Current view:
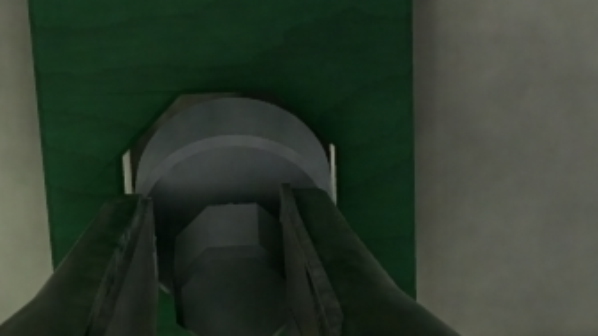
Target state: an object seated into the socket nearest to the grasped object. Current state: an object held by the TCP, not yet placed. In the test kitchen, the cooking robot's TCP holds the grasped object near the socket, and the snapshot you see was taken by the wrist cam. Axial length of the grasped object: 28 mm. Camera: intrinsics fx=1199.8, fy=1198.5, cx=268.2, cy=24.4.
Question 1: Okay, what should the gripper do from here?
Tilt the object's rear end 7.6 deg closer to the camera, pivoting on its leading end. Shift the object 3.1 mm farther from the camera. Then slide it straight in.
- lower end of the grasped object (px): (233, 181)
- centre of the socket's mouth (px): (230, 195)
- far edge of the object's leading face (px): (231, 264)
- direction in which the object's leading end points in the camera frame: [-0.04, -0.37, 0.93]
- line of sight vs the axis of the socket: 22.2 deg
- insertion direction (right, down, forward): [-0.02, -0.24, 0.97]
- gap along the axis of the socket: 2.9 mm
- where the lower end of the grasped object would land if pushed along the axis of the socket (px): (233, 174)
